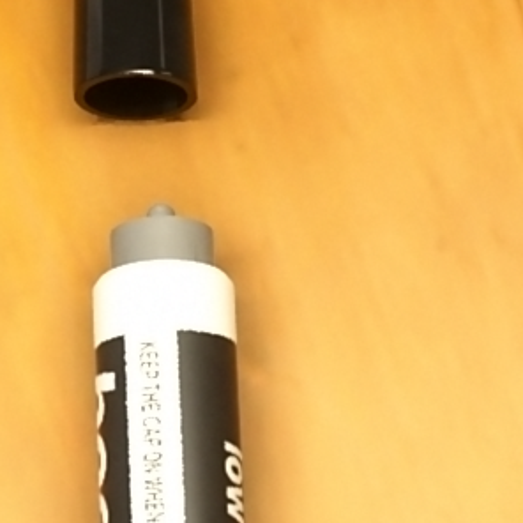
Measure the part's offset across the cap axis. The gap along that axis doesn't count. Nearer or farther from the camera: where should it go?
farther

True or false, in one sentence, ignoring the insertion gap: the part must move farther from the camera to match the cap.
True, it must move farther from the camera.

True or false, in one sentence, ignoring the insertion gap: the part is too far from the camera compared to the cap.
False, it is not too far from the camera.

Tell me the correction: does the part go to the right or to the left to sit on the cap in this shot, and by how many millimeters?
To the left, 3 millimeters

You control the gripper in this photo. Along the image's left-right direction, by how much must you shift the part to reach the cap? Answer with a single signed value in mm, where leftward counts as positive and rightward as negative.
+3 mm

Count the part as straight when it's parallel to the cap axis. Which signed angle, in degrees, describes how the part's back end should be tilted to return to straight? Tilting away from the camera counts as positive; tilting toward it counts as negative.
+4°

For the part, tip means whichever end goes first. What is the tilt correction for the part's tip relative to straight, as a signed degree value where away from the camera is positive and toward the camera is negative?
-4°
